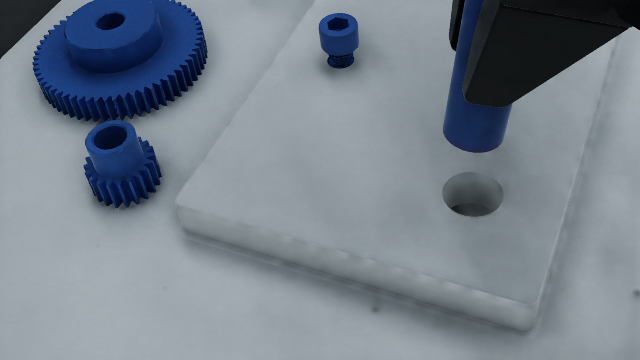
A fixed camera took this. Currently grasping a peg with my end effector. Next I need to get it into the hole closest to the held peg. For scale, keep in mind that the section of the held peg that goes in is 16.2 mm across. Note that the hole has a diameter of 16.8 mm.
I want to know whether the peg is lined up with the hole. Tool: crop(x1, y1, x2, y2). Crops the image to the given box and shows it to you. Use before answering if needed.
crop(400, 90, 560, 250)
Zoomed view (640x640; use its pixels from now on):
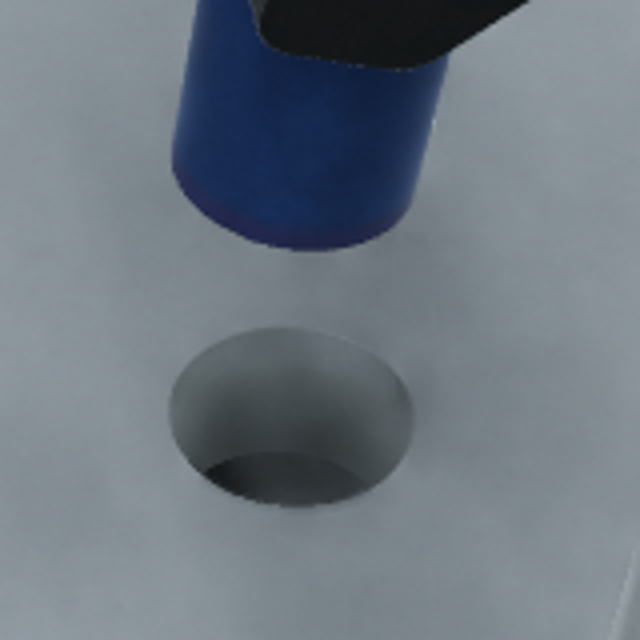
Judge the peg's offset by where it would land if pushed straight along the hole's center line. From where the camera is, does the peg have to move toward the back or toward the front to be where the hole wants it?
front
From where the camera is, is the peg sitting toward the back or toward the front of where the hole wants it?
back
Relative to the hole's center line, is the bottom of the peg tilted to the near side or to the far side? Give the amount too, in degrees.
Near side, 2°
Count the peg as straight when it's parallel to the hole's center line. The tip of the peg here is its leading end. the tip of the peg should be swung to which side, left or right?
right
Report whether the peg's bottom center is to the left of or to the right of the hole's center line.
Left
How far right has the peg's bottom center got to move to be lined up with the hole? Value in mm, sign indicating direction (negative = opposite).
1.1
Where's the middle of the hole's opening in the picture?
x=291, y=413
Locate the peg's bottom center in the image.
x=292, y=172
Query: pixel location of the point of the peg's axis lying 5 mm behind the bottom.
x=304, y=114
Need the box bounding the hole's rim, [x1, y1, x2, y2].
[170, 326, 412, 504]
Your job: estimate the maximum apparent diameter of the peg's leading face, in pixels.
248 px
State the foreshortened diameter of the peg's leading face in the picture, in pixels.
162 px
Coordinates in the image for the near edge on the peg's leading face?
x=286, y=255
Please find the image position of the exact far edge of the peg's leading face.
x=297, y=92
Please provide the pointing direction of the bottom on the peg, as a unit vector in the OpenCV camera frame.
[-0.02, 0.70, 0.72]
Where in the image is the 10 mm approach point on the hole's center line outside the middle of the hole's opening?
x=298, y=315
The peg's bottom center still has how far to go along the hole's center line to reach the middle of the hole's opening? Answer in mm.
22.3 mm
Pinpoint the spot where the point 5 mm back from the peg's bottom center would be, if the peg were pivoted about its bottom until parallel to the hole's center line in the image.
x=296, y=116
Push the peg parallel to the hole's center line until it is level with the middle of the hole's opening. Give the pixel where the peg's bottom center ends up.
x=275, y=399
